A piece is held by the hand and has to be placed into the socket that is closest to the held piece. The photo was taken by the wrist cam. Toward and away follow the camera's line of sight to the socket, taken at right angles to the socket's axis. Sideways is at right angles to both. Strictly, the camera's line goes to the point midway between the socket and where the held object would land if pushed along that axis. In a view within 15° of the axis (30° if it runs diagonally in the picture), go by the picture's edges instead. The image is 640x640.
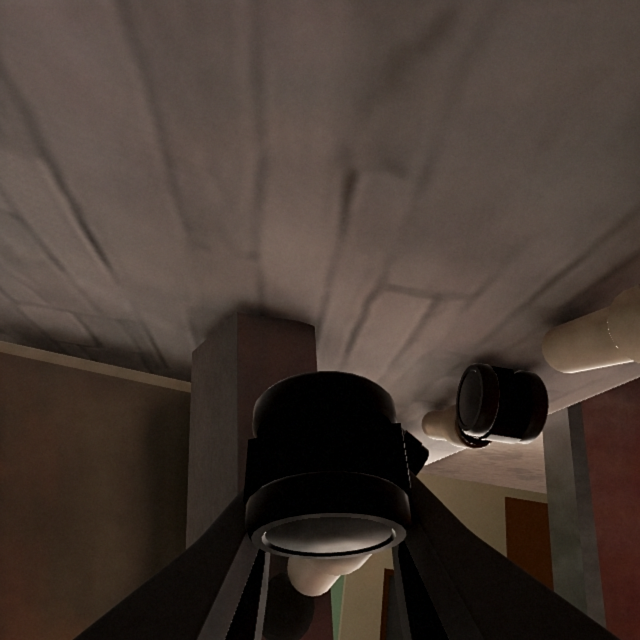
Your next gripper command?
Tilt the piece's tail end 12° toward the bottom of the picture and 25° further from the camera, pivoting on its leading end. Move the piece 12 mm toward the bottom of the picture and 3 mm nearer to the camera. Then slide it straight in.
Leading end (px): (311, 568)
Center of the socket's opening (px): (286, 607)
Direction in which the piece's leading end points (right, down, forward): [-0.17, 0.64, 0.75]
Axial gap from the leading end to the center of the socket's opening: 4 mm
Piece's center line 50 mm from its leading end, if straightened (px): (418, 589)
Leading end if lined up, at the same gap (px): (292, 610)
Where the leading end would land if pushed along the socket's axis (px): (305, 567)
